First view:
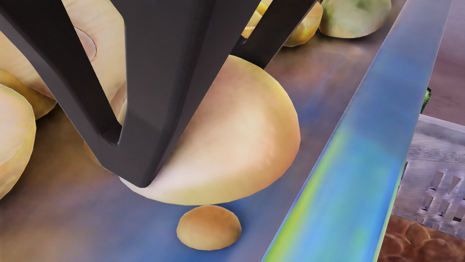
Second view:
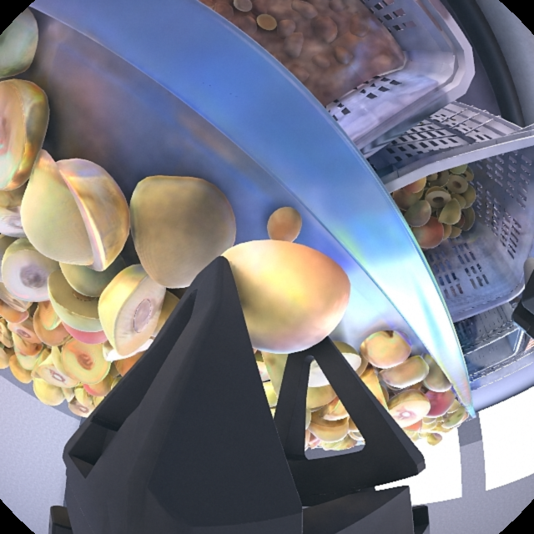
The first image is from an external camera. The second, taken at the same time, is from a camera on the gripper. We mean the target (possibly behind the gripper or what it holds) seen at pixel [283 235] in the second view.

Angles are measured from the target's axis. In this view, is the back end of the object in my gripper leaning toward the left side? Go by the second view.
Yes
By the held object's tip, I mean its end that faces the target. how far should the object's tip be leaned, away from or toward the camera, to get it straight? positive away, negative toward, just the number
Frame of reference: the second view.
+6°
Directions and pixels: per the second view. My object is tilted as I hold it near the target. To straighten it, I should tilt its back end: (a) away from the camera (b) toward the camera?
b
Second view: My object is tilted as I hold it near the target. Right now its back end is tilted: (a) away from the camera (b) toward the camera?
a
